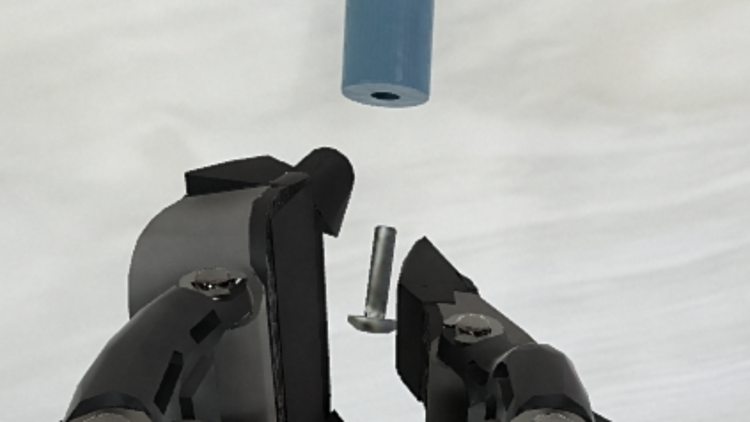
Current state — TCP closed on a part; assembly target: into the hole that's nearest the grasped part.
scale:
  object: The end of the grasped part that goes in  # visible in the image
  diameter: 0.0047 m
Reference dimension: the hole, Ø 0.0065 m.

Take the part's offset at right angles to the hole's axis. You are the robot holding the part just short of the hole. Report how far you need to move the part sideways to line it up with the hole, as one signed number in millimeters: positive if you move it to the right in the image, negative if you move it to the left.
-1.6 mm
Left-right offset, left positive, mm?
-1.6 mm
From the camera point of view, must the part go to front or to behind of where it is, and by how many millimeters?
To behind, 2.9 mm
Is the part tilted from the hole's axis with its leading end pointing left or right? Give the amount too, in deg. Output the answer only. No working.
4 degrees right
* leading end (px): (386, 226)
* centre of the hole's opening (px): (385, 96)
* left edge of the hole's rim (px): (370, 95)
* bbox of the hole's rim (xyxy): [370, 92, 400, 100]
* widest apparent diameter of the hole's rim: 30 px
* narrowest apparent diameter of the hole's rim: 8 px
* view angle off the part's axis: 85 degrees
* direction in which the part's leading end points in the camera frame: [0.13, -0.99, -0.02]
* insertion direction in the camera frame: [0.05, -1.00, -0.03]
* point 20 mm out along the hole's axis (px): (380, 188)
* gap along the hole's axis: 28.6 mm
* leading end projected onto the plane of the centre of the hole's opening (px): (392, 93)
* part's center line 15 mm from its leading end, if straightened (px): (382, 296)
